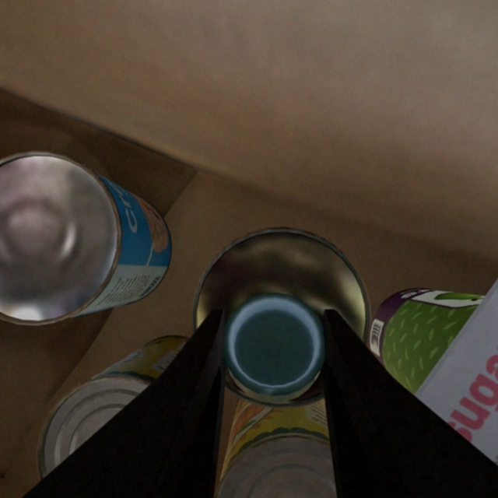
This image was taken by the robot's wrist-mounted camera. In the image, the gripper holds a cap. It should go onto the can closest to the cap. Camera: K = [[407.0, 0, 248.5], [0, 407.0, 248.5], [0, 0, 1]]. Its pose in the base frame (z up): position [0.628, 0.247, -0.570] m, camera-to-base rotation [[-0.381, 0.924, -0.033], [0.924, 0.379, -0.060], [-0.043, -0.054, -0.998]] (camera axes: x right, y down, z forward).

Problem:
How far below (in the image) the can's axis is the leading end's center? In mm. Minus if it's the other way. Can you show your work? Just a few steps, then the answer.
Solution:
Leading end at (273, 351), can at (280, 316)
Gap along the axis ≈ 11.6 mm
Pushed straight on, it lands at (273, 344)
Its miss has a component of 28.4 px down in the image
Scale that way ≈ 3.17 px/mm
Offset = 28.4 / 3.17 = 9.0 mm
Final answer: 9.0
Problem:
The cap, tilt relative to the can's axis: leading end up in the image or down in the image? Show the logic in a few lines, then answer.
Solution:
Leading end at (273, 351)
10 mm back along its center line: (274, 342)
If it were straight, that would be at (274, 359)
The difference has a component of 16.4 px up in the image
At about 3.79 px/mm, that's 16.4 / 3.79 = 4.3 mm
Its rear end leans asin(4.3 / 10) = 25° that way, so its leading end points down in the image
Final answer: Down
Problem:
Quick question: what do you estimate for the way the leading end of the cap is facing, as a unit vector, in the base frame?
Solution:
[0.40, 0.17, -0.90]
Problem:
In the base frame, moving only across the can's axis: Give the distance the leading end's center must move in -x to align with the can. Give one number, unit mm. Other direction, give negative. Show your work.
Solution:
Move right ≈ 2.4 mm, along [-0.38, 0.92, 0.00]
Move down in the image ≈ -9.0 mm, along [0.92, 0.38, 0.00]
x: 2.4 × -0.38 + -9.0 × 0.92 = -9.2 mm
Final answer: 9.2
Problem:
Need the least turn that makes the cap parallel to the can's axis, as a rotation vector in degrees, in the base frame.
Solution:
[-10, 24, 0]
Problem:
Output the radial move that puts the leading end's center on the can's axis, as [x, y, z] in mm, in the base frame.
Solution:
[-9.2, -1.2, 0.0]
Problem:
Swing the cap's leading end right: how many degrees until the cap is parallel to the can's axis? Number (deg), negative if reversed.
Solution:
0
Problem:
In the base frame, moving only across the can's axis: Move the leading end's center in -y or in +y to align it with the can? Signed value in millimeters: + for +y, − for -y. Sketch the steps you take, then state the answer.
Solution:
Move right ≈ 2.4 mm, along [-0.38, 0.92, 0.00]
Move down in the image ≈ -9.0 mm, along [0.92, 0.38, 0.00]
y: 2.4 × 0.92 + -9.0 × 0.38 = -1.2 mm
Final answer: -1.2
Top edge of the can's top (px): (280, 231)
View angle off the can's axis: 7 deg
